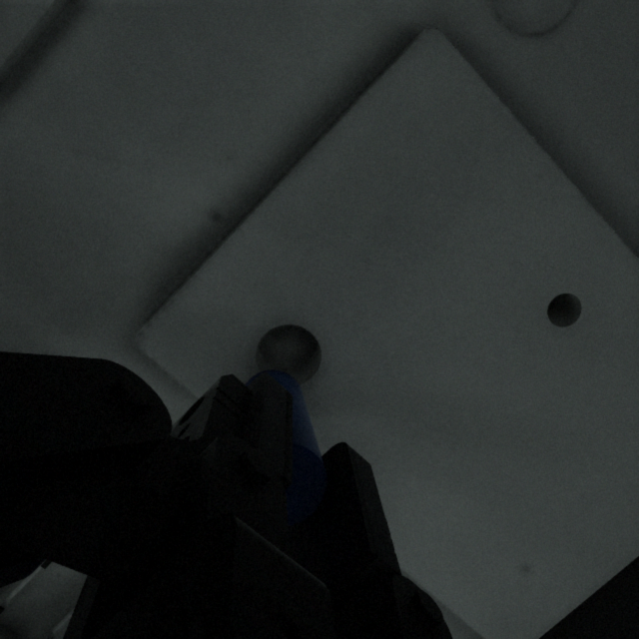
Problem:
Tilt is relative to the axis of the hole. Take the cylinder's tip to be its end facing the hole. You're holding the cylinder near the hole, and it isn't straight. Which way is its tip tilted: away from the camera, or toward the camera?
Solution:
away
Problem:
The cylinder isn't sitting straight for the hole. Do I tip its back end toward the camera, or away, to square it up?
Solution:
Away
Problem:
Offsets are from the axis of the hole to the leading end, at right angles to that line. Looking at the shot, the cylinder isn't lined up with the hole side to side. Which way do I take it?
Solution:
Right
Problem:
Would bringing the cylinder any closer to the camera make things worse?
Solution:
No
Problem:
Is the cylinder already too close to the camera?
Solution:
No
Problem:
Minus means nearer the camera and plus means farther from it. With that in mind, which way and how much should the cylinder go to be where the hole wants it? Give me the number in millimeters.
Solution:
-10.0 mm
